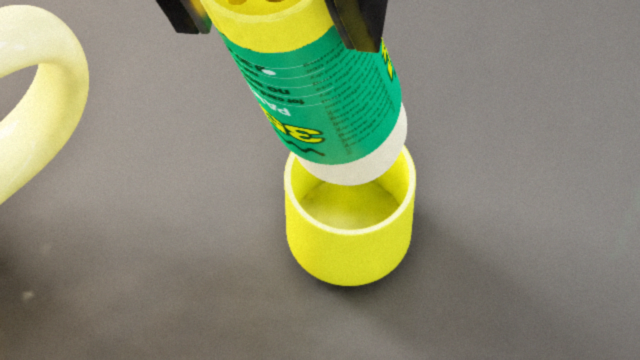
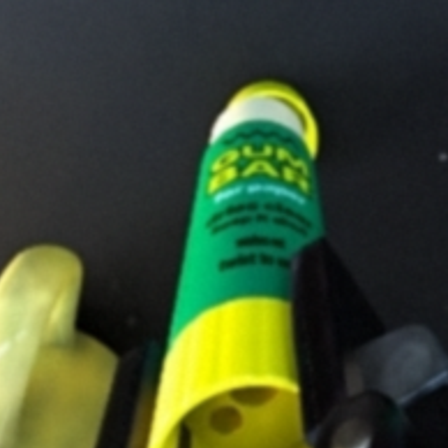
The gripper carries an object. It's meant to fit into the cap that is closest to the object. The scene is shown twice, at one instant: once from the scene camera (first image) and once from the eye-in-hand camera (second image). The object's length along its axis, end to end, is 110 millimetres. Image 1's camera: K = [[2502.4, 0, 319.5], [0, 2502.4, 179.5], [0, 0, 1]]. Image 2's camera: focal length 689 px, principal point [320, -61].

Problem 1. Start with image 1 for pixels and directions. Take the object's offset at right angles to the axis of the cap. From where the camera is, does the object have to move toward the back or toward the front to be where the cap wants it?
front
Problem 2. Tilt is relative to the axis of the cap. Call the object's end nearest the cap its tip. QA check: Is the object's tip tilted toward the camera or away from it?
The tip is tilted 10° away from the camera.
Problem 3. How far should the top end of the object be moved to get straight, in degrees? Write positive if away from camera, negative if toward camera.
+10°
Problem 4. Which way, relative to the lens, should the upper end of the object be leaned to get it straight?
Away from the lens
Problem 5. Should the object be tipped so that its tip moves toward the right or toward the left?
Its tip should move toward the left.
